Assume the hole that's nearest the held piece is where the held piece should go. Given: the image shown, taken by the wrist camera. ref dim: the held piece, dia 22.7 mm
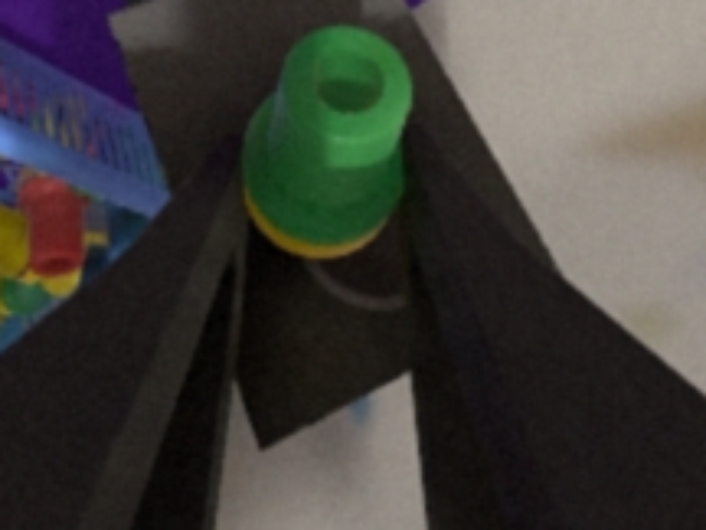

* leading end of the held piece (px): (318, 179)
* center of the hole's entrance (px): (377, 213)
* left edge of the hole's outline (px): (300, 212)
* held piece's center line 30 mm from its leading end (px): (345, 85)
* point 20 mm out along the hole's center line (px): (398, 177)
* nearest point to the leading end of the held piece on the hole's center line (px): (383, 202)
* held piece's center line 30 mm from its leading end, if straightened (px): (337, 107)
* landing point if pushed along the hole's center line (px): (315, 191)
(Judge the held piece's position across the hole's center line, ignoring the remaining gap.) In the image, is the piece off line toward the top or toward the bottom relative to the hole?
Toward the top
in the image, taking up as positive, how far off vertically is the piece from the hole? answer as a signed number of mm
+3 mm
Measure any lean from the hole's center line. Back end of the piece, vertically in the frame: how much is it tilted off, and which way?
5°, up
